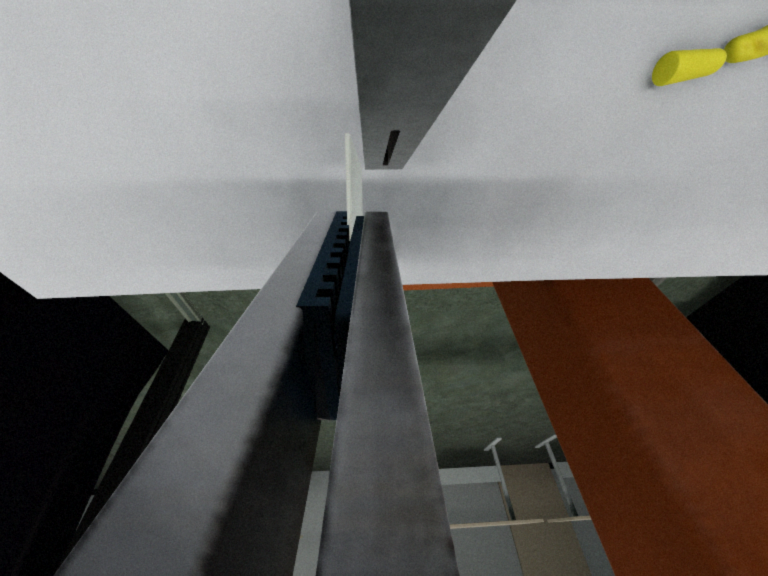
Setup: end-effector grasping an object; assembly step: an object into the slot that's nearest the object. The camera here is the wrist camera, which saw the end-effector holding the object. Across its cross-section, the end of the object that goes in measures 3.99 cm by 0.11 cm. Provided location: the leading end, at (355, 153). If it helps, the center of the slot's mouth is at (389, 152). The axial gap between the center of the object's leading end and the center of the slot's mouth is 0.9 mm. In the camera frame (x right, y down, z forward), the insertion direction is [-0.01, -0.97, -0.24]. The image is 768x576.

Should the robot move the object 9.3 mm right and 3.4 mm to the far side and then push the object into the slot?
No. Roll the object 2° clockwise, as seen from its back end. Then make that move, and push it straight in.
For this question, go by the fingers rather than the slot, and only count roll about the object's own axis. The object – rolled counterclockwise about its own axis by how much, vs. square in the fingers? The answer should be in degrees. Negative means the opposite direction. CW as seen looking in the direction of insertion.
0
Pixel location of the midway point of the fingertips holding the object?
(354, 255)
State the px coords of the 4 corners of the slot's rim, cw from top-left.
(390, 130), (400, 130), (388, 165), (382, 165)
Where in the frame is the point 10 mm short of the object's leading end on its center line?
(356, 192)
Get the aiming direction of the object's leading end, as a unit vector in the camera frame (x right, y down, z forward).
[0.01, -0.96, -0.26]
